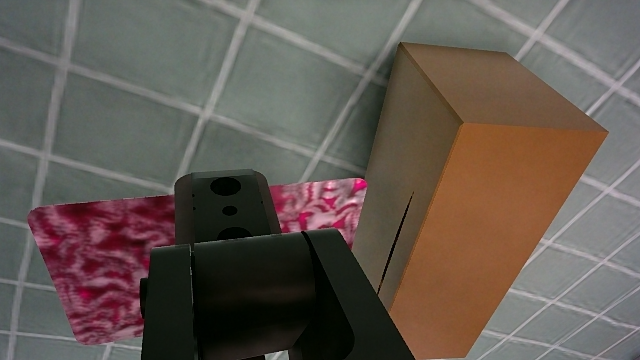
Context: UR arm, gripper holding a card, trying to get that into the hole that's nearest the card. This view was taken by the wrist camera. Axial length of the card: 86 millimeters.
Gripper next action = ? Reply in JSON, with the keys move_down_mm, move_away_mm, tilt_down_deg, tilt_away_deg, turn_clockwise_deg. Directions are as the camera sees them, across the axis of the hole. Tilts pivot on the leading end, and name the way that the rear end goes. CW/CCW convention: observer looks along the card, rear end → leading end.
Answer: {"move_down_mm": 3.2, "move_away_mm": 6.7, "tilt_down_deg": -8, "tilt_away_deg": 6, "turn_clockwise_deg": 0}
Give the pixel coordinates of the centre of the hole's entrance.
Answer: (390,254)
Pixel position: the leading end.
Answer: (352,244)
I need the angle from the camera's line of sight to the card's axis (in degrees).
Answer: 69
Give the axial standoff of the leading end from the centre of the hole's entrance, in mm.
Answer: 15.5
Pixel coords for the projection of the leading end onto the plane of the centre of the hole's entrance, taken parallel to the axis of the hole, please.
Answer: (397,245)
